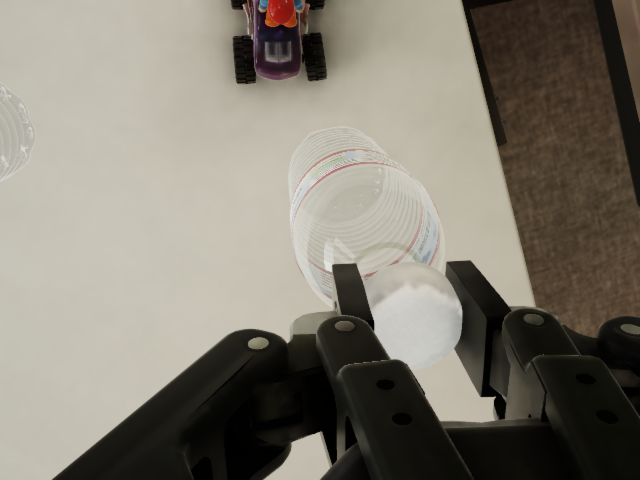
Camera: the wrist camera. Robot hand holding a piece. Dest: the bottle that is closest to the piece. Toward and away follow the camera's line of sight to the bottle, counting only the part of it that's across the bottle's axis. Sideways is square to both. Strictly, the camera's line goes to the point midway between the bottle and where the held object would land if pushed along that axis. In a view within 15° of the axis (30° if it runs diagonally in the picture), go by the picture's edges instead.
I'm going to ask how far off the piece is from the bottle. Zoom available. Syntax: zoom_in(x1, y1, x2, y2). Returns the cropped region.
zoom_in(240, 160, 460, 380)
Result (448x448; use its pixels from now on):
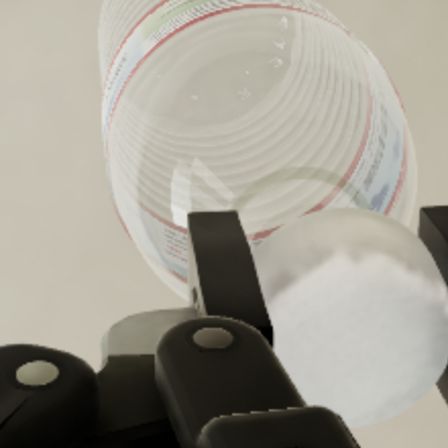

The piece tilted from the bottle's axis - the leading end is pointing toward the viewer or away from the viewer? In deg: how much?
3° toward

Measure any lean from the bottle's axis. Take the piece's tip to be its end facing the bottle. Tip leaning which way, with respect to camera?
Toward the camera.

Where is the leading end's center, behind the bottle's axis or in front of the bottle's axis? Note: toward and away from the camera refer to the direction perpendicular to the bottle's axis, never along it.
In front

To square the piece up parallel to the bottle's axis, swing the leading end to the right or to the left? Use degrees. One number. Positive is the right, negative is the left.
-3
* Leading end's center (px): [335, 299]
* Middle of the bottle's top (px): [310, 267]
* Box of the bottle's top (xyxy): [243, 203, 377, 329]
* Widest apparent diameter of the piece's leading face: 208 px
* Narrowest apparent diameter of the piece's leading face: 178 px
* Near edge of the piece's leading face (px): [295, 216]
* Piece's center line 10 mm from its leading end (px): [350, 338]
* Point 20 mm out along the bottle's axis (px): [336, 321]
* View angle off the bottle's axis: 26°
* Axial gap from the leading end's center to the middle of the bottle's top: 3.18 cm
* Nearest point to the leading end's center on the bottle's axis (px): [354, 359]
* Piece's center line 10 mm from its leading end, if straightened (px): [352, 333]
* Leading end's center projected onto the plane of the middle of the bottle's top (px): [294, 215]
